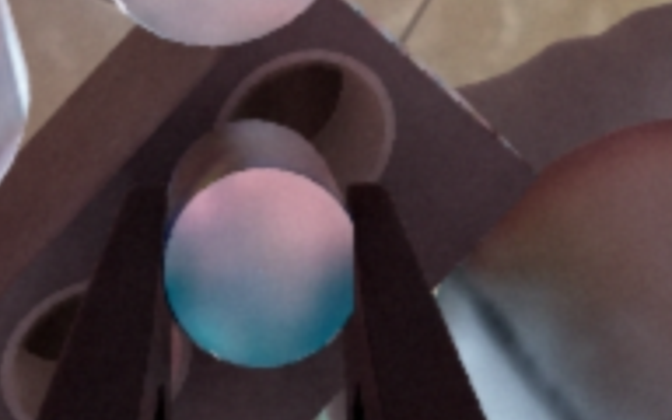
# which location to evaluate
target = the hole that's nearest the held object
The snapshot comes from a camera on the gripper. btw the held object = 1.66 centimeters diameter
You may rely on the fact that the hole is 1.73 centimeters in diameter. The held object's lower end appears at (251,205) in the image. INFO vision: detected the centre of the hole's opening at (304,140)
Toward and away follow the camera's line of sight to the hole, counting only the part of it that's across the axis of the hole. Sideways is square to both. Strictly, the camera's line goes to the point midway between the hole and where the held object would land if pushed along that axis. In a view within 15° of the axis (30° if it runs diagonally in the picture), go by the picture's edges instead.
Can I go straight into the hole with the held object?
Not yet. Swing the held object's tail end 3.2 degrees right and 20.3 degrees farther from the camera, pivoting on its leading end. Move the held object 7.8 mm right. Then slide it straight in.
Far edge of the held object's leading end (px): (294,278)
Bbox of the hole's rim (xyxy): [221, 60, 384, 217]
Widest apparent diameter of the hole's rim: 172 px
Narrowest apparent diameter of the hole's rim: 147 px
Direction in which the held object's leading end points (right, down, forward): [-0.05, 0.00, 1.00]
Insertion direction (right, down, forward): [-0.27, -0.26, 0.93]
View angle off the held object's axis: 13.5 degrees
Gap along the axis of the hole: 4.3 mm
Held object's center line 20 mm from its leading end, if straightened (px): (315,320)
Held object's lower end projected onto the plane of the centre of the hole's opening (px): (239,184)
